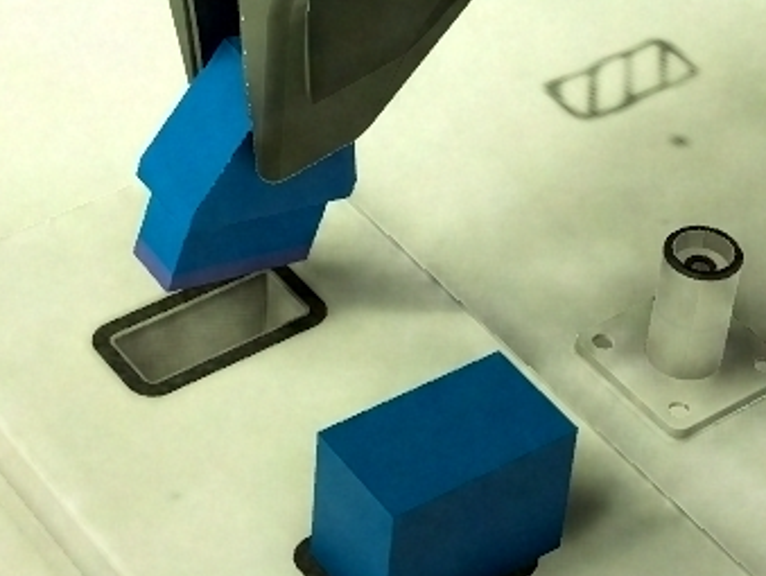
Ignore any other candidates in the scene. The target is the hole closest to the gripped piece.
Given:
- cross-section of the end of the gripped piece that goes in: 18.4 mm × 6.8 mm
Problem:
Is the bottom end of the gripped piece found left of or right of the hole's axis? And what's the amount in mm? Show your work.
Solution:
Bottom at (221, 256), hole at (210, 324)
Gap along the axis ≈ 6.4 mm
Pushed straight in, it lands at (220, 301)
Its miss has a component of 8.8 px right
Scale that way ≈ 9.5 px/mm
Offset = 8.8 / 9.5 = 0.9 mm
Final answer: Right, 0.9 mm
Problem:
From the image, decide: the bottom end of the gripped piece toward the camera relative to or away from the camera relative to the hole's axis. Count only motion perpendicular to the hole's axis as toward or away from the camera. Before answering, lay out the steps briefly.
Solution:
Bottom at (221, 256), hole at (210, 324)
Gap along the axis ≈ 6.4 mm
Pushed straight in, it lands at (220, 301)
Its miss has a component of 23.4 px away from the camera
Scale that way ≈ 6.52 px/mm
Offset = 23.4 / 6.52 = 3.6 mm
Final answer: Away
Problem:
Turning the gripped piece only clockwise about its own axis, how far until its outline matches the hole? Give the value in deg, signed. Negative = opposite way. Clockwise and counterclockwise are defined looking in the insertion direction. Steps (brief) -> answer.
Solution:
Across its bottom, its midline runs from (203, 236) to (238, 276)
Matched to the hole, that would run from (203, 236) to (238, 276)
So it's rolled about 0°
Final answer: 0
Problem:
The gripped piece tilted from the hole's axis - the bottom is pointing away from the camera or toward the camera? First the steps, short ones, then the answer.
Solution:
If it were straight, the gripped piece would be seen about 48° from end-on
It's seen about 53° from end-on
Its rear end leans 53 - 48 = 5° away from the camera, so its bottom points toward the camera
Final answer: Toward
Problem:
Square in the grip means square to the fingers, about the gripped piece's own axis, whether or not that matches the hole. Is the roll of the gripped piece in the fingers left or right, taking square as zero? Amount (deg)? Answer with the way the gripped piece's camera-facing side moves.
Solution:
0 degrees
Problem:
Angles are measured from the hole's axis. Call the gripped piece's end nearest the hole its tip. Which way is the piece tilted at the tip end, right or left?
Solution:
Left
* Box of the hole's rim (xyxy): [111, 270, 307, 382]
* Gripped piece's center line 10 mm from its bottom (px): (245, 181)
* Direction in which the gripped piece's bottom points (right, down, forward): [-0.28, 0.78, 0.56]
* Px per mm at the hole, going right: 9.5
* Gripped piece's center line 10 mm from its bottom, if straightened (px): (222, 183)
